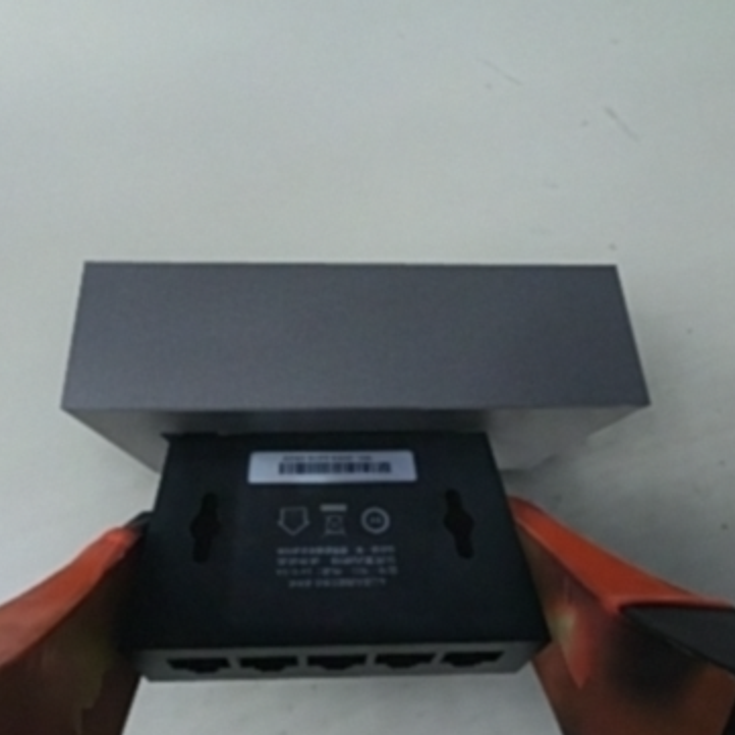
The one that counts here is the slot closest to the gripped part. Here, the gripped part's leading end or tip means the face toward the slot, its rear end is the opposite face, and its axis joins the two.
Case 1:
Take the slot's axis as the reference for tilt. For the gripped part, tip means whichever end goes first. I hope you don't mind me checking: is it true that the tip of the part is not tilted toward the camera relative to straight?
Yes
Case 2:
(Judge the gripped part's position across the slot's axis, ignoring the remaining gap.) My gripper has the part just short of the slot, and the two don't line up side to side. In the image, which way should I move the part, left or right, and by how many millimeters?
Left, 2.7 mm
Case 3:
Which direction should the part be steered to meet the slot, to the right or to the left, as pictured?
It should be steered to the left.
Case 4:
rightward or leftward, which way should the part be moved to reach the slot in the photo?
leftward
